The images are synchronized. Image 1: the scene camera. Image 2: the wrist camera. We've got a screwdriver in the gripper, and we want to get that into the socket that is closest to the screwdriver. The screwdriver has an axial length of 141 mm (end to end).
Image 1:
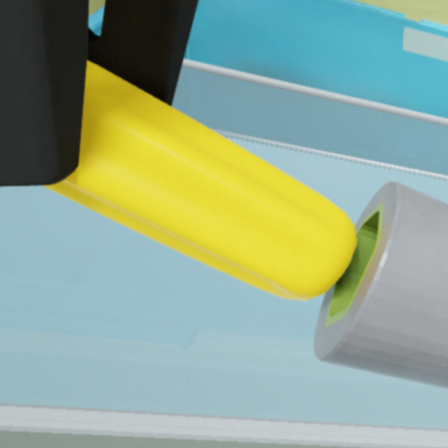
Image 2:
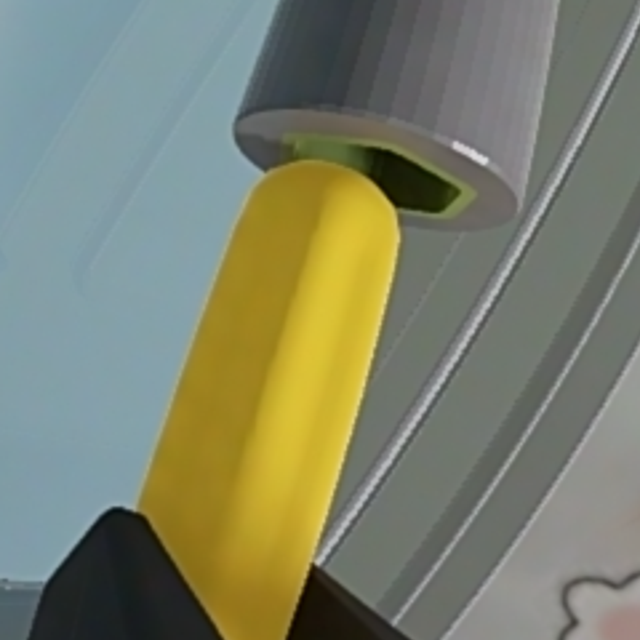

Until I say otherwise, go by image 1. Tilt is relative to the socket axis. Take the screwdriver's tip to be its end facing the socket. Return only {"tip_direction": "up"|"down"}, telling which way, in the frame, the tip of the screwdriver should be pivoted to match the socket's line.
{"tip_direction": "up"}
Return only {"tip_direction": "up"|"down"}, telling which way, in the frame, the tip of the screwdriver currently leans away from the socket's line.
{"tip_direction": "down"}
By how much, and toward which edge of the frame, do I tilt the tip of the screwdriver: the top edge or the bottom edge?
9° toward the top edge
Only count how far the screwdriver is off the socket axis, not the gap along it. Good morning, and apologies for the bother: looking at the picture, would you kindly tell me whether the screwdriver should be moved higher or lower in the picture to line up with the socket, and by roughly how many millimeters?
Higher, by 1.6 mm
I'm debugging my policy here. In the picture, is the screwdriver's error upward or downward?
Downward
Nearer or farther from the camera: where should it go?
nearer
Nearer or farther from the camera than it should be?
farther
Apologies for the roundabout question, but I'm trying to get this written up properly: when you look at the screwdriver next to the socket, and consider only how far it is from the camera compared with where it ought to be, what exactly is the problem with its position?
It's too far from the camera
